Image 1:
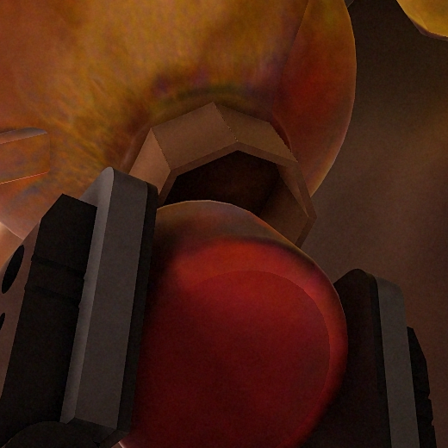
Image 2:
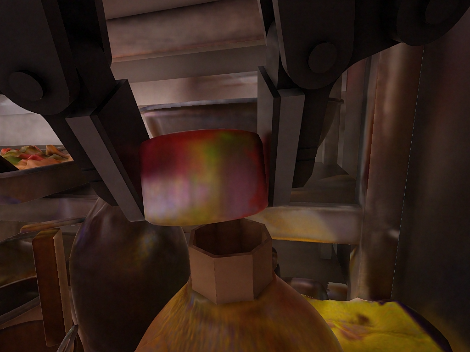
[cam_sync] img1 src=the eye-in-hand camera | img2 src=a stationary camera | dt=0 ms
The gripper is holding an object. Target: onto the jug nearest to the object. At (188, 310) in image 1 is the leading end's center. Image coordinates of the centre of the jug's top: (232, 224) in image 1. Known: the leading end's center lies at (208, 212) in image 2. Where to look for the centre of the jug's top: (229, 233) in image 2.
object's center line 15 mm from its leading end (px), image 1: (220, 349)
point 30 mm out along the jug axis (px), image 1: (287, 329)
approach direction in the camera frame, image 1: [-0.32, -0.39, 0.86]
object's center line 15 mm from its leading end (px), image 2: (204, 163)
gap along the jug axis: 13 mm
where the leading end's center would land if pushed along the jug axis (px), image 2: (211, 251)
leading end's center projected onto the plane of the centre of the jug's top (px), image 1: (171, 266)
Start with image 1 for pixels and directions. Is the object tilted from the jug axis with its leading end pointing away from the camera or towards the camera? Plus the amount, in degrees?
away, 10°
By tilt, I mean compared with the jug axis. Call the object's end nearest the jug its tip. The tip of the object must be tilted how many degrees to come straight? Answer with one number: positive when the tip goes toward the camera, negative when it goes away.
+10°
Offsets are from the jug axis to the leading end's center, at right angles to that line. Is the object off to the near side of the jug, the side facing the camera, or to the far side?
far
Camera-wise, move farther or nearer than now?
Nearer
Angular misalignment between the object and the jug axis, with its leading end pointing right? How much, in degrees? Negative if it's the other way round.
-9
